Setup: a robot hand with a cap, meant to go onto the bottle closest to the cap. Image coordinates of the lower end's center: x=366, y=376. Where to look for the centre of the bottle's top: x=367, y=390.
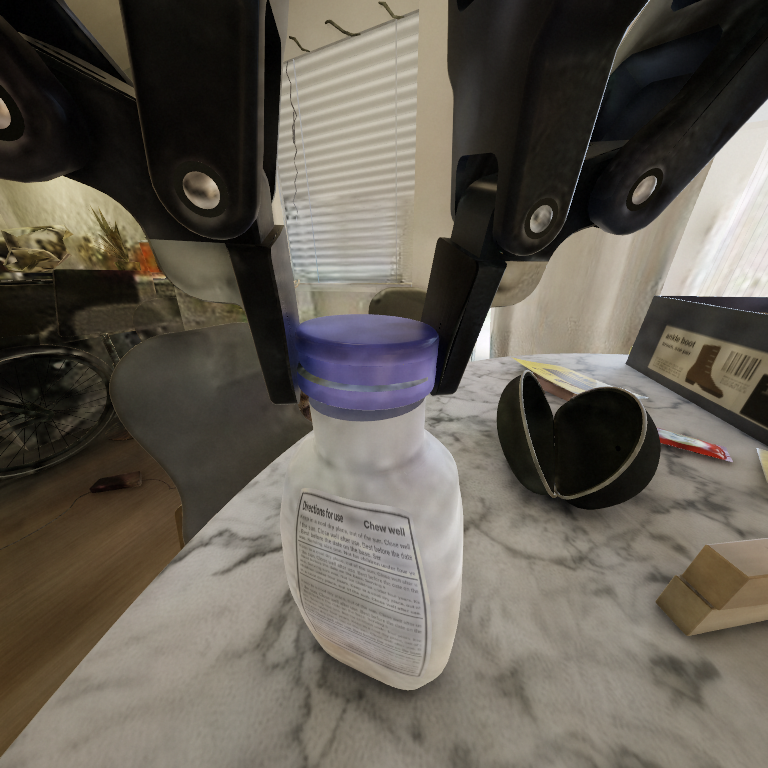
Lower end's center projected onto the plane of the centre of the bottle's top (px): x=367, y=390
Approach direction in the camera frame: [0.02, 0.91, 0.41]
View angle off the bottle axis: 64.5°
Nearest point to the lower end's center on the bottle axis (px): x=366, y=376

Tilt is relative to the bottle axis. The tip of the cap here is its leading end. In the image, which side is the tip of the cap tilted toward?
Left

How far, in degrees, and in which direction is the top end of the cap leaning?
3.1° to the right
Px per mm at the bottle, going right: 3.3
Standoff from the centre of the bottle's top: 4.4 mm
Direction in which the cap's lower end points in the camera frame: [-0.04, 0.91, 0.42]
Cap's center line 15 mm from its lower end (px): x=367, y=326
